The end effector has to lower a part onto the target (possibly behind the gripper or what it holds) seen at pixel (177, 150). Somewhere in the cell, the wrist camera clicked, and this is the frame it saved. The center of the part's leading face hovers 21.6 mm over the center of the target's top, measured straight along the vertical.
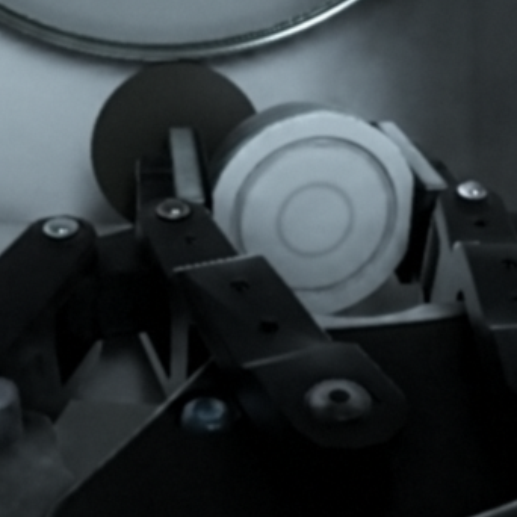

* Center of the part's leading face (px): (300, 199)
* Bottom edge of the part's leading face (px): (294, 290)
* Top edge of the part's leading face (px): (304, 100)
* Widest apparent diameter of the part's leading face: 202 px
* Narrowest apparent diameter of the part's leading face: 181 px
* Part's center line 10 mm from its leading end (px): (312, 215)
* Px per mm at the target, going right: 4.4
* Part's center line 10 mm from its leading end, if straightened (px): (305, 206)
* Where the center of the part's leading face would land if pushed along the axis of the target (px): (289, 186)

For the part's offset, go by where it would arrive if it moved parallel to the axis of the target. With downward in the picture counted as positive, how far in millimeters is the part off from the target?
+8.6 mm

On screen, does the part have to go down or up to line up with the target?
Up

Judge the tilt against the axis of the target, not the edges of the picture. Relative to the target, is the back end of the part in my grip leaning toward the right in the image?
Yes

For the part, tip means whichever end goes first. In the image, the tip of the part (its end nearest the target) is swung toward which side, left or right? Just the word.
left

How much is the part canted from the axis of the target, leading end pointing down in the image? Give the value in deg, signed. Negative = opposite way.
-10.7

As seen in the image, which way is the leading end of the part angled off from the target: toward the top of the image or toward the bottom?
top
